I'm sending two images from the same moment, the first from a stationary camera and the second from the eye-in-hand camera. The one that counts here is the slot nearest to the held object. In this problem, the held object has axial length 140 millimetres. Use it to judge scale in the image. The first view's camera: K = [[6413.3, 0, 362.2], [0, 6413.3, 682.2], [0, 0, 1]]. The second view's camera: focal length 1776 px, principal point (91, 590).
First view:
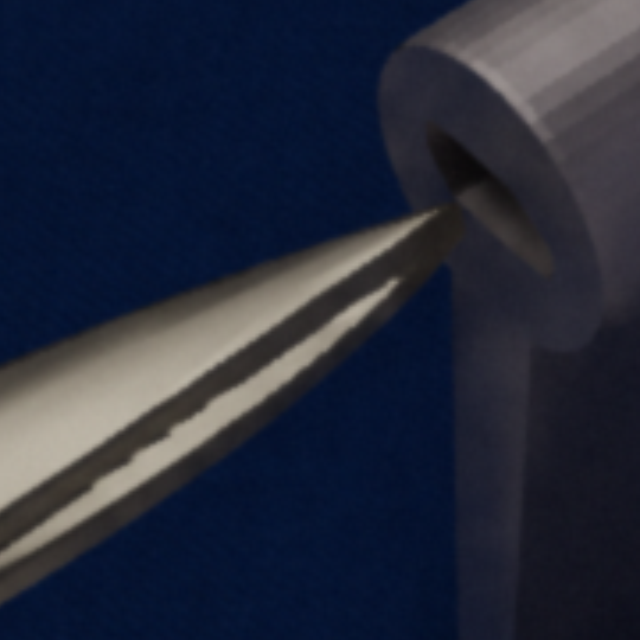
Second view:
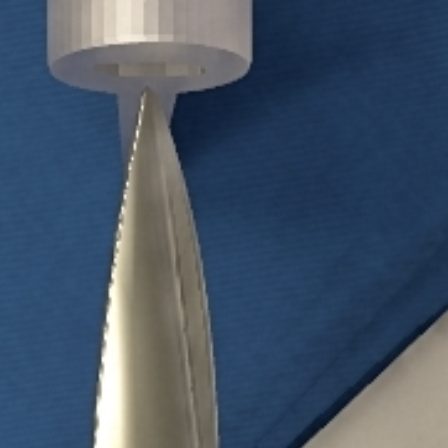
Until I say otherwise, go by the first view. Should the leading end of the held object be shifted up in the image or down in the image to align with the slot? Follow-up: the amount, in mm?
0 mm
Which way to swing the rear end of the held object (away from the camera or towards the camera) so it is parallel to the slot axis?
away
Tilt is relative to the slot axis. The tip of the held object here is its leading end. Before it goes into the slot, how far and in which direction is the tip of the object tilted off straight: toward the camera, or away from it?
5° away from the camera
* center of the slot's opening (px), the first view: (489, 199)
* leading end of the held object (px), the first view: (462, 217)
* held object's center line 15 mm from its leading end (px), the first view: (227, 348)
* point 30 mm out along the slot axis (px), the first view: (9, 506)
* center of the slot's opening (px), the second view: (149, 69)
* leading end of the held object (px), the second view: (150, 89)
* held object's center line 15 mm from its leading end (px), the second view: (152, 257)
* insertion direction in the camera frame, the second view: [-0.01, -1.00, -0.03]
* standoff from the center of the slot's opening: 2 mm
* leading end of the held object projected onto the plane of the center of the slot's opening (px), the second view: (150, 69)
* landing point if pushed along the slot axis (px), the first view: (489, 200)
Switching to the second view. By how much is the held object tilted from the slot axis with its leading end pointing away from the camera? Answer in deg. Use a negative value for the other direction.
6
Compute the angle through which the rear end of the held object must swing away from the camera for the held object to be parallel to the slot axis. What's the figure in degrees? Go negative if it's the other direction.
6
